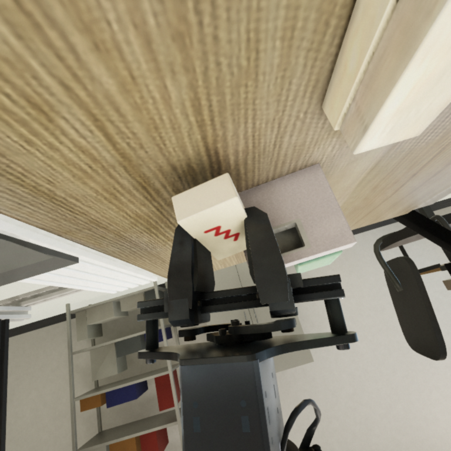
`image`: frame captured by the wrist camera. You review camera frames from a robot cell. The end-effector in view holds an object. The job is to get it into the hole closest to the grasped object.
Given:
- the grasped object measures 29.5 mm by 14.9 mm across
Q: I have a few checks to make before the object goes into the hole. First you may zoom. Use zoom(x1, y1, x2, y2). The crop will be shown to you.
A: zoom(110, 110, 330, 330)
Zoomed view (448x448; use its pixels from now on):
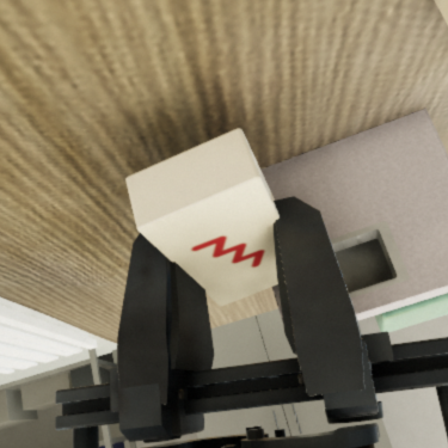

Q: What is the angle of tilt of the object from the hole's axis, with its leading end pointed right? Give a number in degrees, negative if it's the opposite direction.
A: 2

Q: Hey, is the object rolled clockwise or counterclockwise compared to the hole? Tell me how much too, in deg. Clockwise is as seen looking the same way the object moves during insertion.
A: counterclockwise, 4°

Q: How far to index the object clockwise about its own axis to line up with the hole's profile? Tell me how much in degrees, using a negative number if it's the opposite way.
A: 4

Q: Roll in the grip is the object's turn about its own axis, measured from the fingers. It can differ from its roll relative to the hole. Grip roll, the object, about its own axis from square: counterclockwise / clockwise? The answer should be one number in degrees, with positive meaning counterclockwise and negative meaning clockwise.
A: 13

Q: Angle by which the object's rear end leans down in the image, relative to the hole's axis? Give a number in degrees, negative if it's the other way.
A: -8

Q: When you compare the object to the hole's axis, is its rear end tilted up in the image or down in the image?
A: up

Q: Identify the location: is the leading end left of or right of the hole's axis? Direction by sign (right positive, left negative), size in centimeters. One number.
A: -2.64

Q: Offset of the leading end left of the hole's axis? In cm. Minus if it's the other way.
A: 2.64
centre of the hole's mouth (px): (339, 268)
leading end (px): (256, 270)
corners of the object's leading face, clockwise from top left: (208, 267), (290, 234), (306, 273), (220, 307)
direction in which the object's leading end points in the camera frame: [0.27, 0.40, 0.87]
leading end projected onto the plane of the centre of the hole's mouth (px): (257, 272)
